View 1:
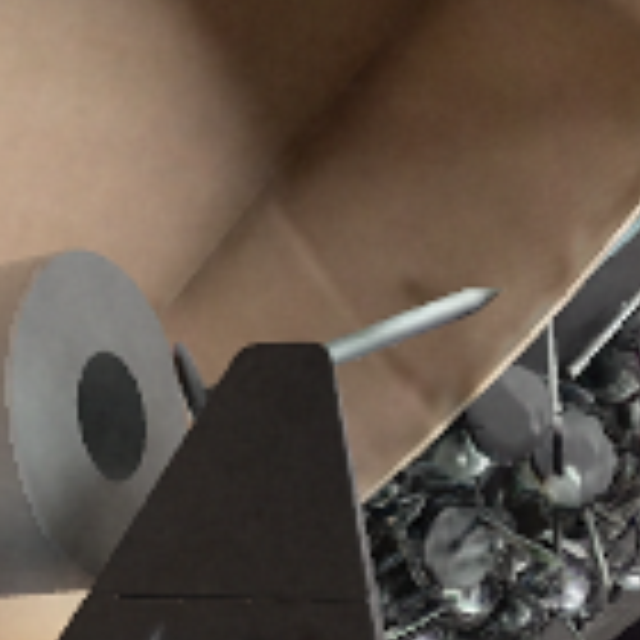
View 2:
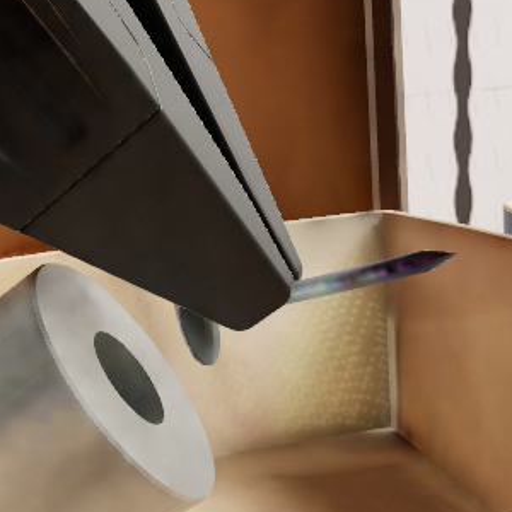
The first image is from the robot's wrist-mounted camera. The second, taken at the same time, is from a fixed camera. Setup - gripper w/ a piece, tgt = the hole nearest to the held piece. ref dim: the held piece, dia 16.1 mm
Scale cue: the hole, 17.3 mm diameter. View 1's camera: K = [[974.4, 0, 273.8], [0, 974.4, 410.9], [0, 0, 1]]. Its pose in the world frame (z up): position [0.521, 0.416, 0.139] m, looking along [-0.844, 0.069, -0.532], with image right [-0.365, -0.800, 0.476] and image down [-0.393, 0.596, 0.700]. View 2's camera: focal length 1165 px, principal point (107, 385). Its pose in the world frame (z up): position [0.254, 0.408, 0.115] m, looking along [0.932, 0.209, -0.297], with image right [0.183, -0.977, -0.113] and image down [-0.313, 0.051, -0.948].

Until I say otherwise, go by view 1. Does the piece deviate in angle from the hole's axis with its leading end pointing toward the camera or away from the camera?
Toward
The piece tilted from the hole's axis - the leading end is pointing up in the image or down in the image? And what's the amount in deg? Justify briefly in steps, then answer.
Leading end at (189, 407)
30 mm back along its center line: (421, 319)
If it were straight, that would be at (433, 371)
The difference has a component of 55.7 px up in the image
At about 8.65 px/mm, that's 55.7 / 8.65 = 6.4 mm
Its back end leans asin(6.4 / 30) = 12° that way, so its leading end points down in the image
So: 12 degrees down
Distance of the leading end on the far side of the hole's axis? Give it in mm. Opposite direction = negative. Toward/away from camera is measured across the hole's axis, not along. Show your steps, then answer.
View 1: leading end at (189, 407), hole at (113, 416)
View 2: leading end at (188, 316), hole at (129, 377)
Let g be the gap along the axis, d the offset away from view 1's camera, and s the offset downward in view 1
s ≈ 0.3 mm
In view 1 it looks 9.2 mm out along the axis: 0.87 g + 0.49 d = 9.2
In view 2 it looks 12.8 mm out along the axis: 0.95 g - 0.26 d - 0.19 s = 12.8
Solving: g = 12.6 mm, d = -3.5 mm
So: -3.5
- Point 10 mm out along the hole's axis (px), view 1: (183, 406)
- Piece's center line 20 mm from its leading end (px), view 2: (314, 285)
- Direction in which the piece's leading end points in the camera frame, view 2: [-0.88, 0.20, 0.42]
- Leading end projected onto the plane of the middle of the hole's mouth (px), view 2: (125, 361)
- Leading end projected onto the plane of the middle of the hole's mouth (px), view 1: (99, 420)
